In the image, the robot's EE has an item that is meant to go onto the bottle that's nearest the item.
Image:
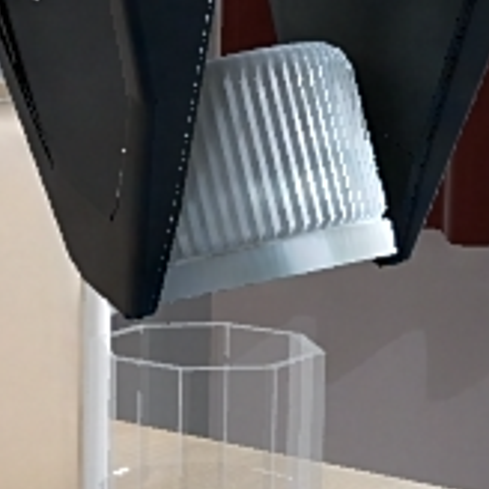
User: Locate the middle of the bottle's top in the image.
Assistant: (204, 345)
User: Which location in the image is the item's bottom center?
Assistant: (251, 284)
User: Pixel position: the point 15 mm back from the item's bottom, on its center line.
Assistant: (221, 152)
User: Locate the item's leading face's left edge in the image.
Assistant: (109, 314)
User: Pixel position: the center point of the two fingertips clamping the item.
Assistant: (199, 232)
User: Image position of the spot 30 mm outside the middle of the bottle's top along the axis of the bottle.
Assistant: (209, 80)
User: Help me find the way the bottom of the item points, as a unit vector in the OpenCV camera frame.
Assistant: [0.21, 0.98, -0.05]
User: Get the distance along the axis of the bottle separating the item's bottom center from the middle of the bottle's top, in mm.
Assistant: 8
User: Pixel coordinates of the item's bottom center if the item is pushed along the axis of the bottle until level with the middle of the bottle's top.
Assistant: (249, 353)
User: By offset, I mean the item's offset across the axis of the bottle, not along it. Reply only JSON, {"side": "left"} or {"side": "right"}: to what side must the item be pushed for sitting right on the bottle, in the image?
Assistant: {"side": "left"}
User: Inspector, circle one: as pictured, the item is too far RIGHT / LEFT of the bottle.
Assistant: Right
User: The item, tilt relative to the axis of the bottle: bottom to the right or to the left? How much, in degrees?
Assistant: 14° right
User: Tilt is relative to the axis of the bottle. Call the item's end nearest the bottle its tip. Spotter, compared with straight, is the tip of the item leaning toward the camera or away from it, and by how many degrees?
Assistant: Toward the camera, 11°
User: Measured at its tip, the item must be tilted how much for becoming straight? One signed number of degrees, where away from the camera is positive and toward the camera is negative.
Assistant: +11°
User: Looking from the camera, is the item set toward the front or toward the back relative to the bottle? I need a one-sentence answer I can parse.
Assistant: It is set toward the front.
